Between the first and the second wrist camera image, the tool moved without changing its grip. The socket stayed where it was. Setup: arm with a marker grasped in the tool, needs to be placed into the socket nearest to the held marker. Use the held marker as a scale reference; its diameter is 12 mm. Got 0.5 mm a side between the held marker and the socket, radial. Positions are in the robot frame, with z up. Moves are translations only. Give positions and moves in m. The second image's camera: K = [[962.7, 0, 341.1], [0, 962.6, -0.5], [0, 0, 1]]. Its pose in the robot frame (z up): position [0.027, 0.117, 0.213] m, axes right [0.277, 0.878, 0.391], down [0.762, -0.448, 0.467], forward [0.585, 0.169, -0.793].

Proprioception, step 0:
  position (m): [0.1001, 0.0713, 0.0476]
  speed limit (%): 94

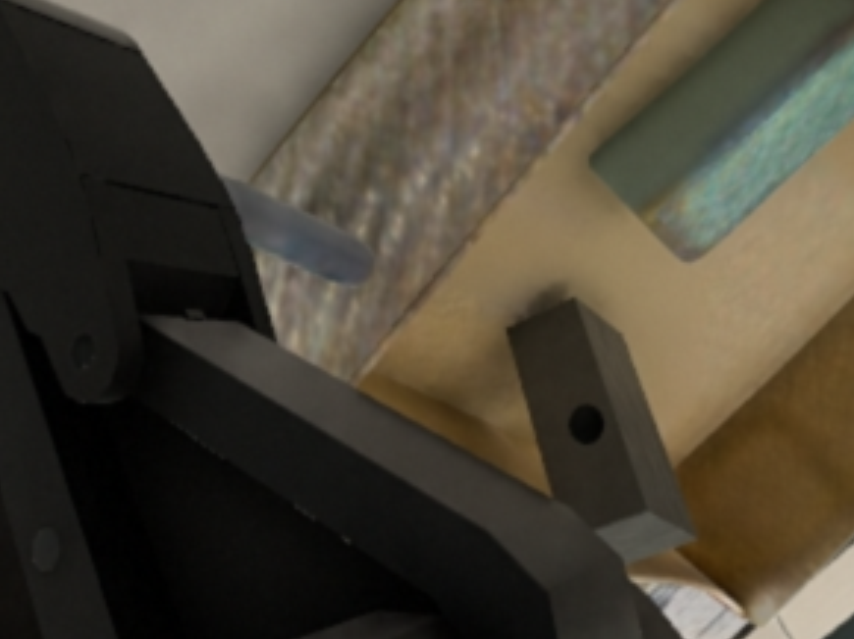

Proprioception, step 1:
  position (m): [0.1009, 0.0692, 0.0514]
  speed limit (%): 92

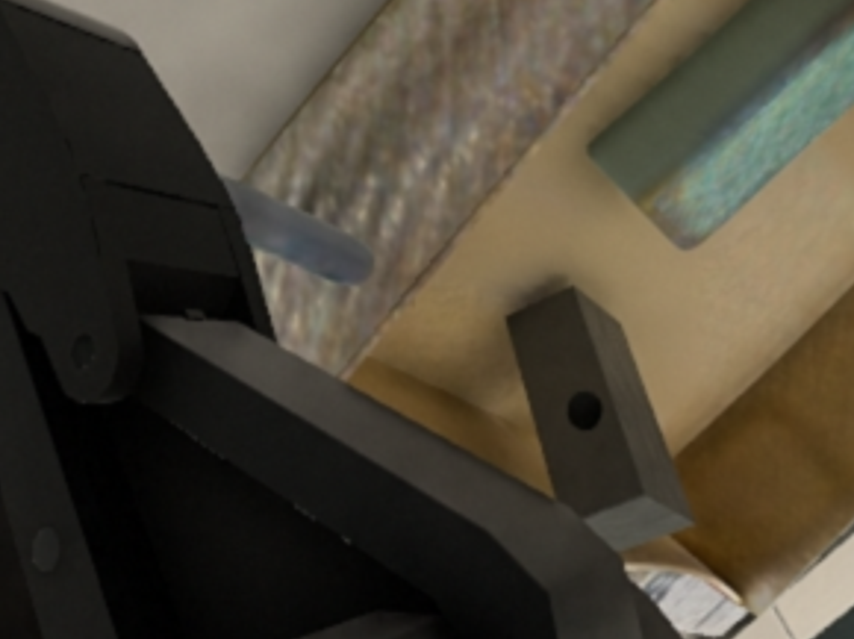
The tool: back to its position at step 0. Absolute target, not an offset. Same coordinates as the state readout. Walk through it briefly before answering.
Now at [0.1009, 0.0692, 0.0514]
Move by [-0.0008, 0.0021, -0.0038]
x: 0.1009 - 0.0008 = 0.1001
y: 0.0692 + 0.0021 = 0.0713
z: 0.0514 - 0.0038 = 0.0476
Answer: [0.1001, 0.0713, 0.0476]
